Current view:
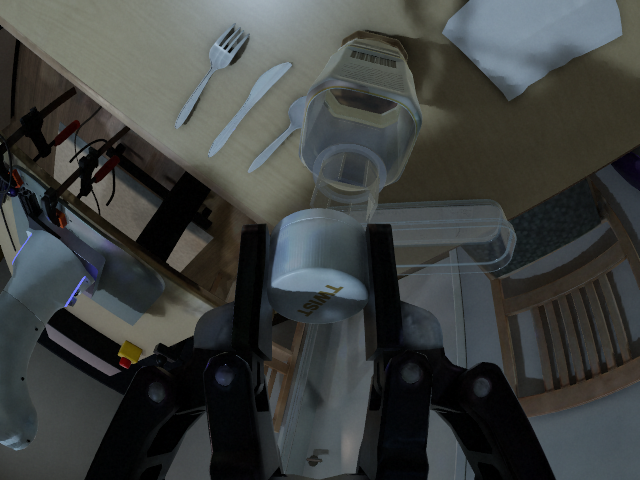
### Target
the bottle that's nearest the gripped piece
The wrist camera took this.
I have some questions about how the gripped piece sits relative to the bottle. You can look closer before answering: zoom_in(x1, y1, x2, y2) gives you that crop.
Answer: zoom_in(230, 110, 430, 310)
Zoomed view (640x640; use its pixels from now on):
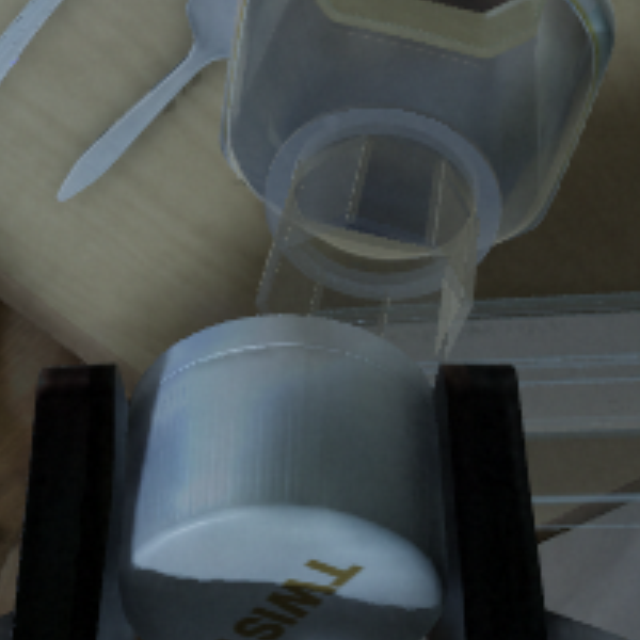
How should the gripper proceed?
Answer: Tilt the gripped piece's rear end 10° to the left, pivoting on its leading end. Move the gripped piece 5.5 mm to the right and 2.7 mm further from the camera. Then push it straight on.
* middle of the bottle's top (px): (361, 304)
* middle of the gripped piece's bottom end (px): (281, 430)
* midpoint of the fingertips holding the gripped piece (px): (277, 411)
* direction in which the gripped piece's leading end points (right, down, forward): [0.01, -0.73, 0.68]
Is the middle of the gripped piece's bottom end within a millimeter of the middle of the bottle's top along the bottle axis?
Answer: no
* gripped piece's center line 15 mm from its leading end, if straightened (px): (251, 548)
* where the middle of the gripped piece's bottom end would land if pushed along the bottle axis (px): (320, 277)
